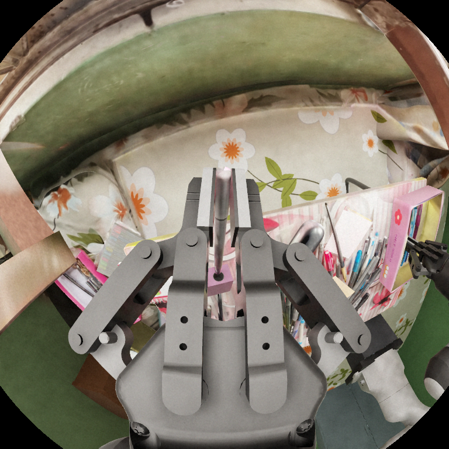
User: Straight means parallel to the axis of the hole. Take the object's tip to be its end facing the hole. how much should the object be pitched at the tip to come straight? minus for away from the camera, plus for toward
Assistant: +4.5°
